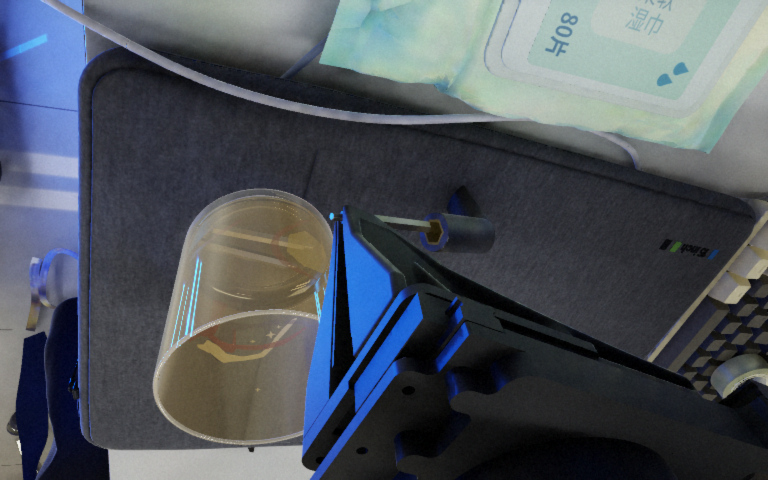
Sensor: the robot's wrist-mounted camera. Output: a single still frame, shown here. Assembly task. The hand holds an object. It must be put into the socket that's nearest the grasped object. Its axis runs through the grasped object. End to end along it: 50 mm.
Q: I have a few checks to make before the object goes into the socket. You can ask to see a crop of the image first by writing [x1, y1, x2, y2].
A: [360, 170, 460, 270]
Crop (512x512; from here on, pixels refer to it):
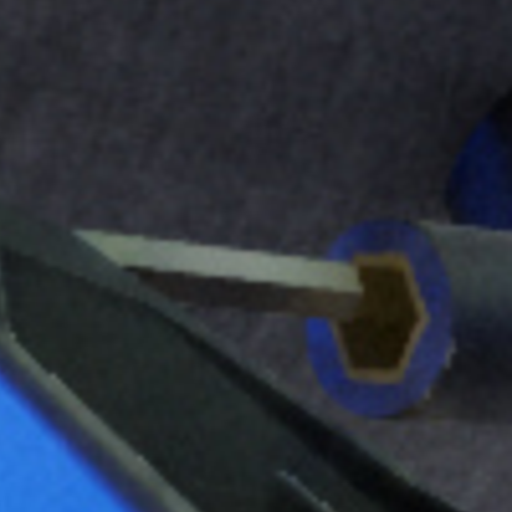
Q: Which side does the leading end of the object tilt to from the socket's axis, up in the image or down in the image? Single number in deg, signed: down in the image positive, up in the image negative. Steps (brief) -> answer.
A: Leading end at (341, 292)
20 mm back along its center line: (164, 272)
If it were straight, that would be at (165, 275)
The difference has a component of 3.1 px up in the image
At about 12.67 px/mm, that's 3.1 / 12.67 = 0.2 mm
Its tail end leans asin(0.2 / 20) = 1° that way, so its leading end points down in the image
Final answer: 1
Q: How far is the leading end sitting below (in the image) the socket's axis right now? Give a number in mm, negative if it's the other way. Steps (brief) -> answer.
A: Leading end at (341, 292), socket at (376, 317)
Gap along the axis ≈ 3.0 mm
Pushed straight in, it lands at (365, 295)
Its miss has a component of 21.4 px up in the image
Scale that way ≈ 11.76 px/mm
Offset = 21.4 / 11.76 = 1.8 mm
Final answer: -1.8
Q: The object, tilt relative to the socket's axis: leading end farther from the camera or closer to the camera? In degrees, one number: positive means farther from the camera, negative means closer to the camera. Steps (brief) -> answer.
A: If it were straight, the object would be seen about 44° from end-on
It's seen about 44° from end-on
Its tail end leans 44 - 44 = 0°
Final answer: 0
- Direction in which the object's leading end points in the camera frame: [0.76, 0.06, 0.65]
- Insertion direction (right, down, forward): [0.75, 0.05, 0.66]
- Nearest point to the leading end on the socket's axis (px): (352, 315)
